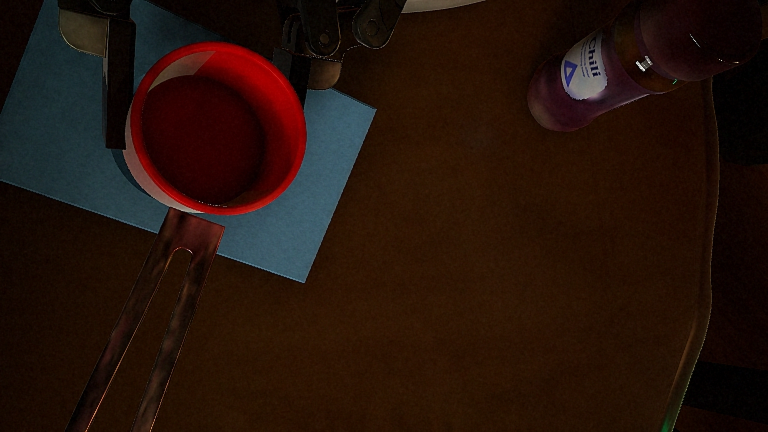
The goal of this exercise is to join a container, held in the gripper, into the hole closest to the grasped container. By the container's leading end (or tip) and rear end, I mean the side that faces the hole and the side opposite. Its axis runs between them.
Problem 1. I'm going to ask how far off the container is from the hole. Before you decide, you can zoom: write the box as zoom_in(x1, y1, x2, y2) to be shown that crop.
zoom_in(30, 0, 360, 330)
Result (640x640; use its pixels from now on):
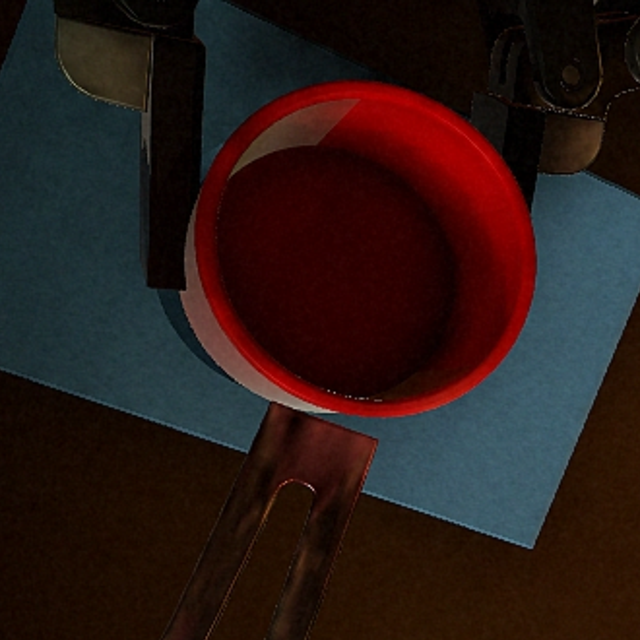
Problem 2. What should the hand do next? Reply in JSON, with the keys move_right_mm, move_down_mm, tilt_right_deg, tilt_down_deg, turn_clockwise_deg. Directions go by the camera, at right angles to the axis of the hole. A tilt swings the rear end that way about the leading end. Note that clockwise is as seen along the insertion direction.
{"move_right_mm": -7.1, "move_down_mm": -1.2, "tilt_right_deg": -15, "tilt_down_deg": 8, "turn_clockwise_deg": 0}
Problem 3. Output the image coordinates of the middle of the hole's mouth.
[299, 266]
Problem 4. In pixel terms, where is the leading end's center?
[329, 275]
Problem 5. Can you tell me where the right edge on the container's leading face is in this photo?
[462, 278]
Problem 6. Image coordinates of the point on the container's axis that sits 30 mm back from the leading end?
[371, 254]
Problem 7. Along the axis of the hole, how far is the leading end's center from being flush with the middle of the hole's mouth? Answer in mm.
Unclear when looking along the axis: probably 23 to 47 mm. A look from the side would settle it.
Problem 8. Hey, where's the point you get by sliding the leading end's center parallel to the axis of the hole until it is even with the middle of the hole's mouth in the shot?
[336, 272]
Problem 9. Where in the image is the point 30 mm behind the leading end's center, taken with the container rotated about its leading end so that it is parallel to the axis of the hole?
[318, 281]
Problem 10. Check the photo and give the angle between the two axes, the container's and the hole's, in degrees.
17 degrees
